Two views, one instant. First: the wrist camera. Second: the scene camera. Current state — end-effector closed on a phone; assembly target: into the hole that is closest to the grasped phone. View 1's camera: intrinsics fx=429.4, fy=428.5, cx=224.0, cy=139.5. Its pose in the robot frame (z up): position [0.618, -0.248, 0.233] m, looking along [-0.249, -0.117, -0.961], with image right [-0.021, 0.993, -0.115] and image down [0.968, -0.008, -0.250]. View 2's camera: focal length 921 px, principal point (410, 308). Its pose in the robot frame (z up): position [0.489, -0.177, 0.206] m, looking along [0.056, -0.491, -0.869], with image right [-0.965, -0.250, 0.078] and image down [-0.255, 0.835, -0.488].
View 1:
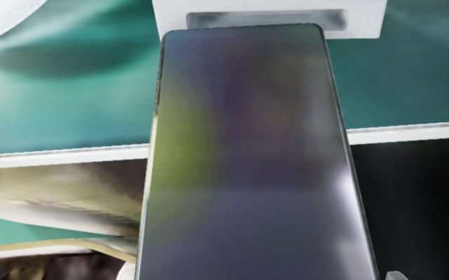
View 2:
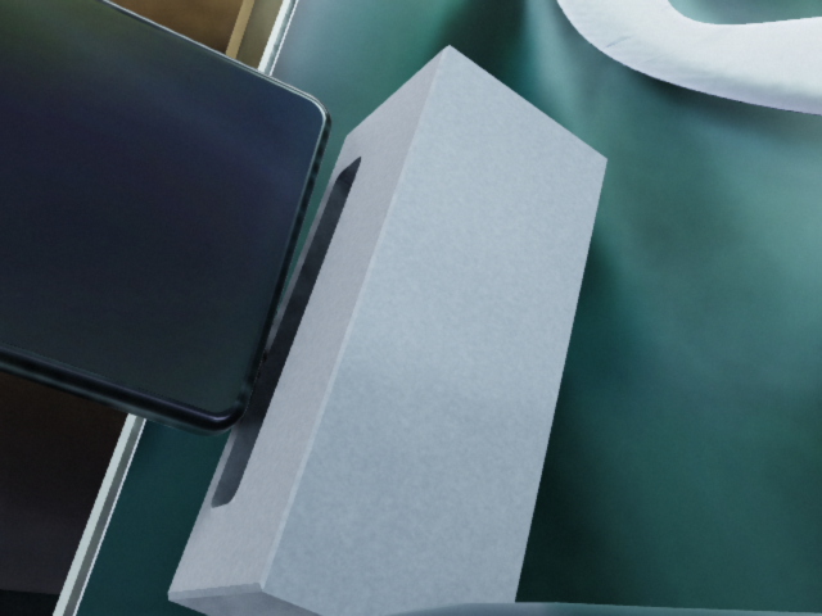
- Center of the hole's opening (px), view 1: (266, 21)
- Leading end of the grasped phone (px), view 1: (241, 32)
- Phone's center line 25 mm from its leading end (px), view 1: (243, 72)
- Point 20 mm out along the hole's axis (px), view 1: (265, 47)
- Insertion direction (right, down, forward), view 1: [0.08, -0.72, 0.69]
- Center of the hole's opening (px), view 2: (292, 317)
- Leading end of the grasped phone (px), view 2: (287, 265)
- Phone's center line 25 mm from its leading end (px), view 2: (158, 213)
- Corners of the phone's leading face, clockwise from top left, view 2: (338, 112), (243, 426), (229, 437), (322, 135)
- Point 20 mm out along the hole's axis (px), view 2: (192, 264)
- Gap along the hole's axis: 3.4 mm
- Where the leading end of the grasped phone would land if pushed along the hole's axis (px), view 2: (302, 273)
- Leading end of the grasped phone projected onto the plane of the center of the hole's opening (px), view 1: (242, 28)

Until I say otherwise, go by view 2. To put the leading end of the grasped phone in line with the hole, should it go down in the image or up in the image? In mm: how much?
Down, 8.0 mm

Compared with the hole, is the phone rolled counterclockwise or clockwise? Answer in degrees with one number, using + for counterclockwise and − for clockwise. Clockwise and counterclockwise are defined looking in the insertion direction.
-1.0

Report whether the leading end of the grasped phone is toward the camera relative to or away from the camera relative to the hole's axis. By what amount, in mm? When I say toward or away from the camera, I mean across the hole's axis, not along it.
Away, 8.0 mm

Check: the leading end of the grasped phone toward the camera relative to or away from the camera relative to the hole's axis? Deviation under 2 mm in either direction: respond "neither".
Away

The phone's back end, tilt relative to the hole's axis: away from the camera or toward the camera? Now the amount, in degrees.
Away, 4.7°

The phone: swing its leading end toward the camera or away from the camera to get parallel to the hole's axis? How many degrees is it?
Away, 4.7°

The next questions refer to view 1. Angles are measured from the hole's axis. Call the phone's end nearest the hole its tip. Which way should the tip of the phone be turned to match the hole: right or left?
Right

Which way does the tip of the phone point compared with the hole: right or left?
Left
